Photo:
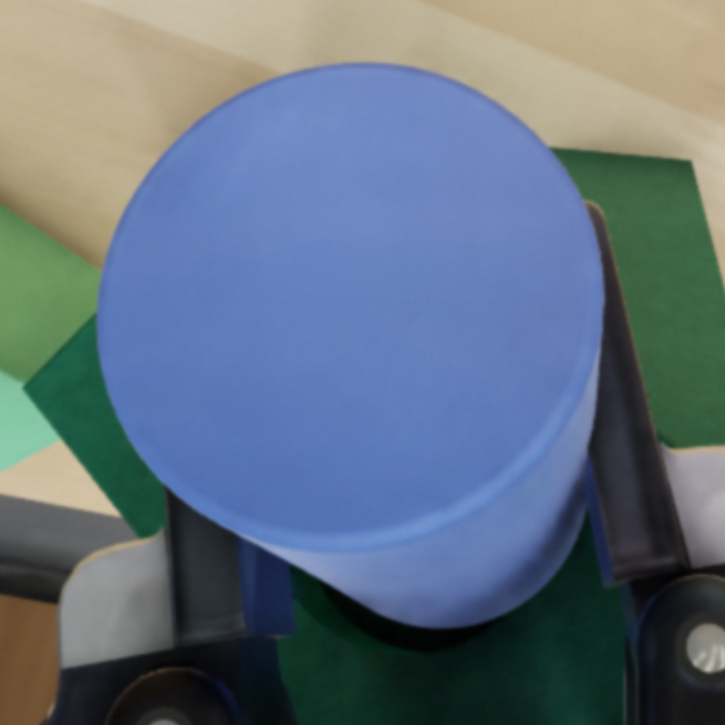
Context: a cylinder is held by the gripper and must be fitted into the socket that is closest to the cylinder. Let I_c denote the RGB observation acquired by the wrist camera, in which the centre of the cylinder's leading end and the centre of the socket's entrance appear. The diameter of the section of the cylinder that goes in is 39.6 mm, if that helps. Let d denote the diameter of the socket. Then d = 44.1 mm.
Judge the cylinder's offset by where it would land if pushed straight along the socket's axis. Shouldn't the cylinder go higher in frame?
No

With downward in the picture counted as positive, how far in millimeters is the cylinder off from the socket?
-3.8 mm

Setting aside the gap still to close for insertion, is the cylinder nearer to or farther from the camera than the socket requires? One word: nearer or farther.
nearer

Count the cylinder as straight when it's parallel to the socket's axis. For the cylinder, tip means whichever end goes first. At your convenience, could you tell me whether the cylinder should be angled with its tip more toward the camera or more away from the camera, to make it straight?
Toward

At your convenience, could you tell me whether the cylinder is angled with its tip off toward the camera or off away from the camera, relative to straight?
Away

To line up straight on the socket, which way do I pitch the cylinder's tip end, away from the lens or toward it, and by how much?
Toward the lens, 8°

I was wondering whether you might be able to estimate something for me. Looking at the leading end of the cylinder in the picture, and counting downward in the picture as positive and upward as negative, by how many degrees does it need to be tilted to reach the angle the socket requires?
-8°

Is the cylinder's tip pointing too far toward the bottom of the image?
Yes

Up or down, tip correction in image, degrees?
Up 8°
